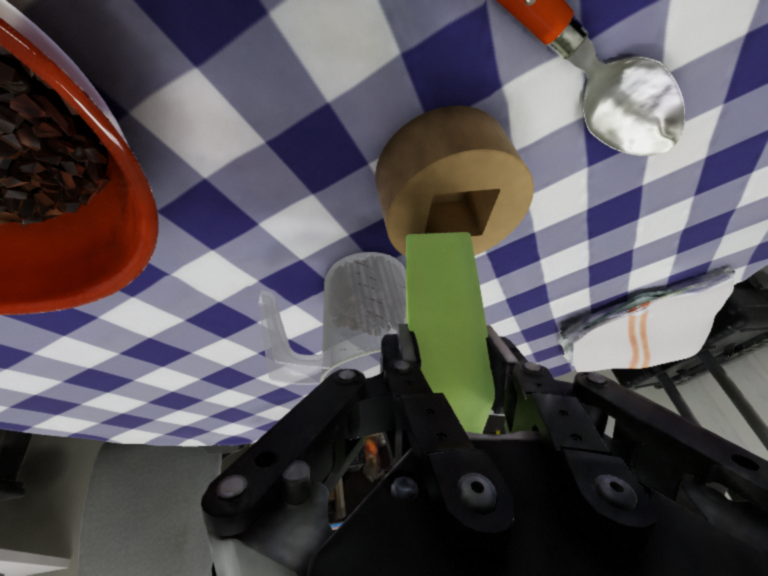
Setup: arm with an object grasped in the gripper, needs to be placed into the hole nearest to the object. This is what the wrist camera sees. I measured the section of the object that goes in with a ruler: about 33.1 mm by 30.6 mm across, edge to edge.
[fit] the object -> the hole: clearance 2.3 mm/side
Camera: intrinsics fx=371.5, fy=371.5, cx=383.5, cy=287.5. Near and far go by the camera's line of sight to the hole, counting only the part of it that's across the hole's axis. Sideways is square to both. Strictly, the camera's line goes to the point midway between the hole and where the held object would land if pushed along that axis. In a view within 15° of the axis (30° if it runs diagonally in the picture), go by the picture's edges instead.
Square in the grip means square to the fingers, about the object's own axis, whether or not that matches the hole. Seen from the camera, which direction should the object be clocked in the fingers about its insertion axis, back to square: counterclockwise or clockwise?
clockwise

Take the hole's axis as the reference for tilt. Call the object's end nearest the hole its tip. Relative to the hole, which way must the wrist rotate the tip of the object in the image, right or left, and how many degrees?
Left, 10 degrees

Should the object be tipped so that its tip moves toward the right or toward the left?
Its tip should move toward the left.

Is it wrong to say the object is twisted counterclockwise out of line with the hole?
No

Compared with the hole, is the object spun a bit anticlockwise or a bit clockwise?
anticlockwise

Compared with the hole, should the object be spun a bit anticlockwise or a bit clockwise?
clockwise

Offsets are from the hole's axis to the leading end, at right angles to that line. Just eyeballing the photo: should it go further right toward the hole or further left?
It should go further right.

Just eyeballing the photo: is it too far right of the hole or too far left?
It's too far left.
